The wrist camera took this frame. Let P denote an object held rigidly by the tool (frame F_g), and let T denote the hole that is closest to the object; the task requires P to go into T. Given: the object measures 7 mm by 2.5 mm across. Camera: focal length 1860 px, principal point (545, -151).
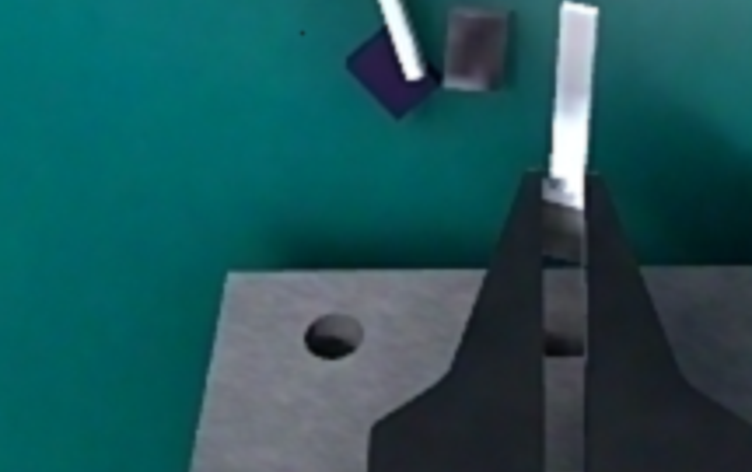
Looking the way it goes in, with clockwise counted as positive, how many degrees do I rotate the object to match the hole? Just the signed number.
-16
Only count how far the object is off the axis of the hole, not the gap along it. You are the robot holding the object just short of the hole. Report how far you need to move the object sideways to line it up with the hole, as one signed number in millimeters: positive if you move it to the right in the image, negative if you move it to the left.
+2.0 mm
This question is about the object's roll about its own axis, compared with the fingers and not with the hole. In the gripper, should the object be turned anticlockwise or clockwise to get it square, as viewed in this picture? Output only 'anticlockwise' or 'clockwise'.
anticlockwise
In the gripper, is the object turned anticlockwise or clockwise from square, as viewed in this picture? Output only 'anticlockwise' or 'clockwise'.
clockwise
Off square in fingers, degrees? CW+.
+16°
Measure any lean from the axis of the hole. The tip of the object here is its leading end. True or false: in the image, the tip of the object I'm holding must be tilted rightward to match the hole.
True
